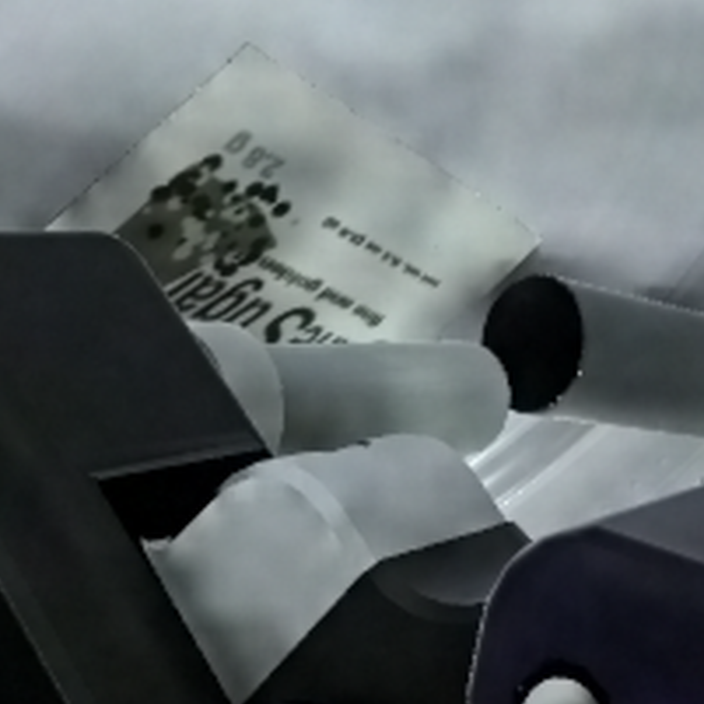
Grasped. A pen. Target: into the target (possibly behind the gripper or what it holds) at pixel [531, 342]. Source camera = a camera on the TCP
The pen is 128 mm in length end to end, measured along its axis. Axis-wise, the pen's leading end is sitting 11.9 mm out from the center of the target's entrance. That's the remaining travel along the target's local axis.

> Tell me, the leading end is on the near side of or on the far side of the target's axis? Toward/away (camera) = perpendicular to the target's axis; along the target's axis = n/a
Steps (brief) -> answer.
Leading end at (463, 397), target at (531, 342)
Gap along the axis ≈ 11.9 mm
Pushed straight in, it lands at (540, 409)
Its miss has a component of 19.8 px to the near side
Scale that way ≈ 7.33 px/mm
Offset = 19.8 / 7.33 = 2.7 mm
=> Near side

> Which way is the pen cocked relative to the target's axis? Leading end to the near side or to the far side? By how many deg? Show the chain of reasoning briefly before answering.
If it were straight, the pen would be seen about 42° from end-on
It's seen about 33° from end-on
Its rear end leans 42 - 33 = 9° to the near side, so its leading end points to the far side
=> Far side, 9°

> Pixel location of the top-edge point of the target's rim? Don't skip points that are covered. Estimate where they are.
(543, 275)

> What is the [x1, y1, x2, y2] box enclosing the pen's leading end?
[418, 341, 509, 455]

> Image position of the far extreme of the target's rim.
(482, 335)

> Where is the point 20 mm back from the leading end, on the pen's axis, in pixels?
(338, 405)

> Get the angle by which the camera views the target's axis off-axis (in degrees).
41°

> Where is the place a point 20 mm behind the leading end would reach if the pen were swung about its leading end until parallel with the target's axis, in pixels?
(314, 375)

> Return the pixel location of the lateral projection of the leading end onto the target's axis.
(455, 328)
